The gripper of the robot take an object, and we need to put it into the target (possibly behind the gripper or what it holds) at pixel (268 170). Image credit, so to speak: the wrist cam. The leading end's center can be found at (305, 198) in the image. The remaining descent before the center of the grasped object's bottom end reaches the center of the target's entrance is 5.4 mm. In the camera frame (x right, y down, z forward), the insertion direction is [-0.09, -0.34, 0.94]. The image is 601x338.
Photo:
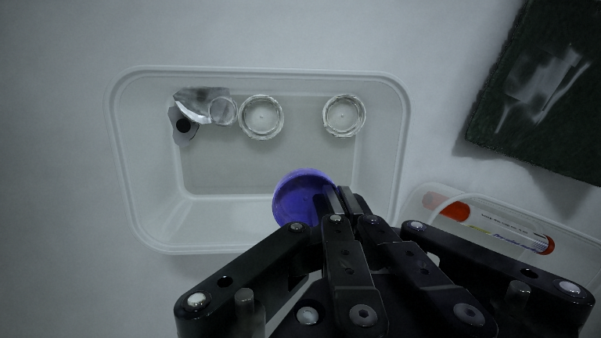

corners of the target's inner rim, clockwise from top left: (100, 69), (416, 77), (390, 244), (138, 252)
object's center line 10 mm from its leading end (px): (306, 205)
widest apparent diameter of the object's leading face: 65 px
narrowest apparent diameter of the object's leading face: 58 px
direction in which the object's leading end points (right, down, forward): [-0.07, -0.33, 0.94]
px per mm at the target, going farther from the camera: 1.6
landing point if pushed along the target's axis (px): (304, 194)
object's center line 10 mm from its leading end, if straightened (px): (307, 205)
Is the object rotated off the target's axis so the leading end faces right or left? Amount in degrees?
right, 1 degree
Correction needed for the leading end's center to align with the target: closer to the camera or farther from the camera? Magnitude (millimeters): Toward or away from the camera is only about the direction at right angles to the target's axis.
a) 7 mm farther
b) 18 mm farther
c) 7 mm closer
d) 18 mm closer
d
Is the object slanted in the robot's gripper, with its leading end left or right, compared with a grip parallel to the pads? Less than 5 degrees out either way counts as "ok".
ok
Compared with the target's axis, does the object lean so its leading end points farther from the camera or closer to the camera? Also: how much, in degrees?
farther, 1 degree
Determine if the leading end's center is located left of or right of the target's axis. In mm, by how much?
right, 21 mm
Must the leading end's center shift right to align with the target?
no
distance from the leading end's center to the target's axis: 27 mm
